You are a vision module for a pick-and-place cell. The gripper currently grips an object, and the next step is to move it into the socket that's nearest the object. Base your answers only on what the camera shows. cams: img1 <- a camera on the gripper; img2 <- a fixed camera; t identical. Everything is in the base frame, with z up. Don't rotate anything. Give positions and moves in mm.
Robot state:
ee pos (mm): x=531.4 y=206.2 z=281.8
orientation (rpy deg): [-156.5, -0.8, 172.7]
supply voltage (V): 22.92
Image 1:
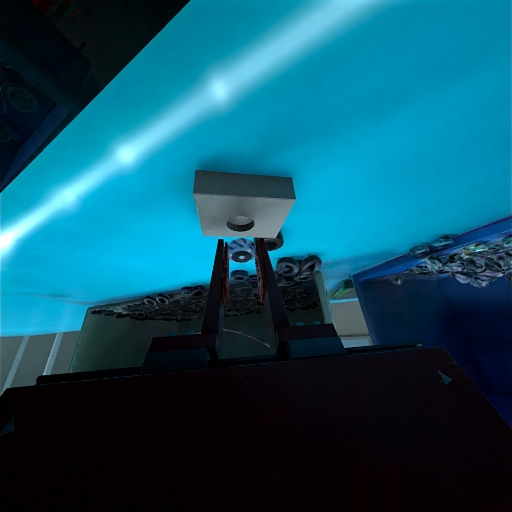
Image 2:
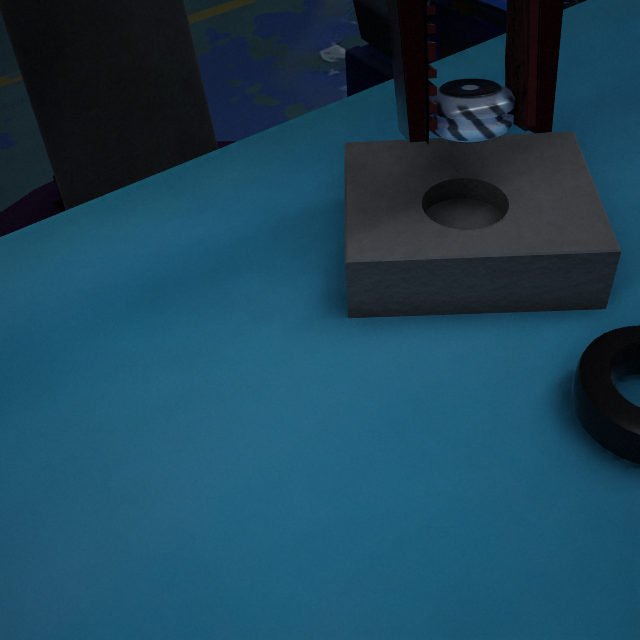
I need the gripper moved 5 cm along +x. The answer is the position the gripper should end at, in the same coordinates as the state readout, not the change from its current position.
x=581.4 y=206.2 z=281.8
